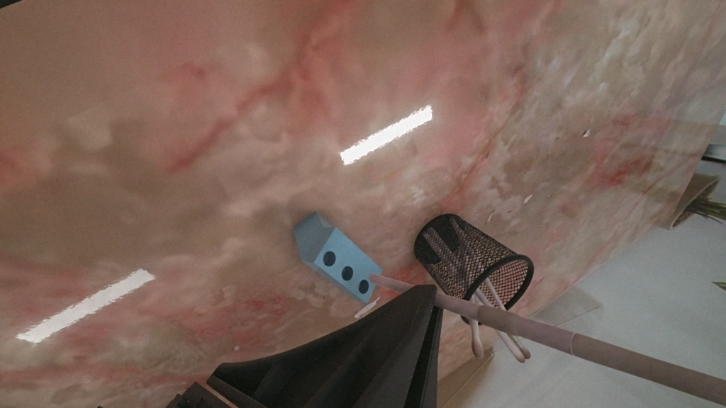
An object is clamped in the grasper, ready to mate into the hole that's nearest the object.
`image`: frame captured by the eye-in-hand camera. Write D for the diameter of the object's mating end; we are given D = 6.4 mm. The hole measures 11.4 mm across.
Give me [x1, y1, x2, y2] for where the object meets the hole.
[310, 220, 420, 330]
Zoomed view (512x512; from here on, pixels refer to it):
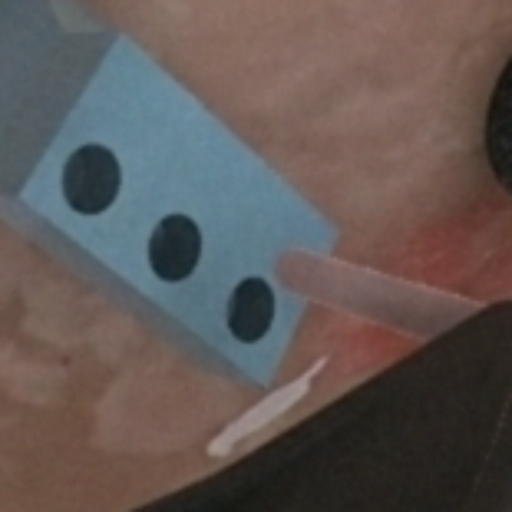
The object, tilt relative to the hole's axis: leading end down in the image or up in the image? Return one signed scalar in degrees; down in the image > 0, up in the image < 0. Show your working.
Leading end at (282, 266)
30 mm back along its center line: (426, 313)
If it were straight, that would be at (441, 295)
The difference has a component of 20.6 px down in the image
At about 8.25 px/mm, that's 20.6 / 8.25 = 2.5 mm
Its rear end leans asin(2.5 / 30) = 5° that way, so its leading end points up in the image
Final answer: -5
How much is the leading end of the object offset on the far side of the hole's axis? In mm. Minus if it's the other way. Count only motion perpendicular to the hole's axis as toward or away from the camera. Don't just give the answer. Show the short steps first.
Leading end at (282, 266), hole at (175, 247)
Gap along the axis ≈ 31.7 mm
Pushed straight in, it lands at (155, 244)
Its miss has a component of 20.5 px closer to the camera
Scale that way ≈ 4.7 px/mm
Offset = 20.5 / 4.7 = 4.4 mm
Final answer: -4.4
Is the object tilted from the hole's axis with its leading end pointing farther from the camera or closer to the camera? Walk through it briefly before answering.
Leading end at (282, 266)
30 mm back along its center line: (426, 313)
If it were straight, that would be at (441, 295)
The difference has a component of 11.6 px closer to the camera
At about 5.15 px/mm, that's 11.6 / 5.15 = 2.3 mm
Its rear end leans asin(2.3 / 30) = 4° that way, so its leading end points farther from the camera
Final answer: farther
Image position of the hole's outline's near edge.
(148, 242)
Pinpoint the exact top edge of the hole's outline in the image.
(181, 213)
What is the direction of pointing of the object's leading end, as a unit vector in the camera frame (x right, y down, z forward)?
[-0.58, 0.05, 0.82]
